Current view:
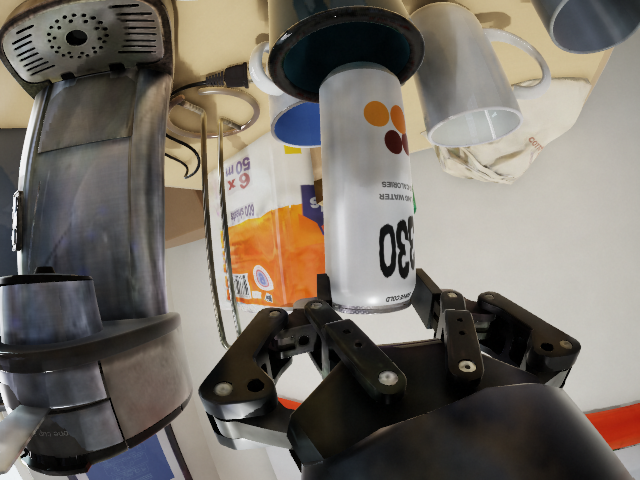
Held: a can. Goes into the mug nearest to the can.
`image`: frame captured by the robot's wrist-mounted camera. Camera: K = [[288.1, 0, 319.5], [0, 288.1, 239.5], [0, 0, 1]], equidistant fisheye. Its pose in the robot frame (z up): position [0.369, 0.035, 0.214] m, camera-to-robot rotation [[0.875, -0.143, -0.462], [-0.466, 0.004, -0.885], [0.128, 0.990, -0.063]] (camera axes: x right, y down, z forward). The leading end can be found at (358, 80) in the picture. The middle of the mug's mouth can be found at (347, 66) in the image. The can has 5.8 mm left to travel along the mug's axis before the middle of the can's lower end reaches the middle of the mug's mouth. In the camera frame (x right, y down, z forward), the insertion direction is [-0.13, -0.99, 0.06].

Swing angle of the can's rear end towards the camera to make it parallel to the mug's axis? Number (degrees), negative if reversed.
0.8

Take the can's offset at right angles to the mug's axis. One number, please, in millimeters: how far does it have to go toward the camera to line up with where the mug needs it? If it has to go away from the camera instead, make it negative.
+10.9 mm

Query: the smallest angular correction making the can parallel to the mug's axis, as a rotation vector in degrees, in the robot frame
[1, 5, 0]

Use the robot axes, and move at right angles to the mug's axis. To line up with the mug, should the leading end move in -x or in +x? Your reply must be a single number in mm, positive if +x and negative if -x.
-2.1

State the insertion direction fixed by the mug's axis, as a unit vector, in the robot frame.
[0.00, 0.00, -1.00]

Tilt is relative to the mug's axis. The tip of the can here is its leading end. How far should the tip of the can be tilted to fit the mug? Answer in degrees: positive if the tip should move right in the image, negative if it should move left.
-4.9°

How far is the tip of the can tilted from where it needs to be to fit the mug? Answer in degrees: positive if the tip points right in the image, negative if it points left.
+4.9°

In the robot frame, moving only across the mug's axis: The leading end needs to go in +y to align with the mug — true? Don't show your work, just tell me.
Yes

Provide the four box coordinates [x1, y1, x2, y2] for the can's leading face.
[324, 60, 392, 96]

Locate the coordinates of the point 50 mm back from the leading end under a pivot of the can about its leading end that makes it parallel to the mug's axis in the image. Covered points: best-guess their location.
(372, 145)

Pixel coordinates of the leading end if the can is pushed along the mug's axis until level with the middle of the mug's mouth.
(357, 73)
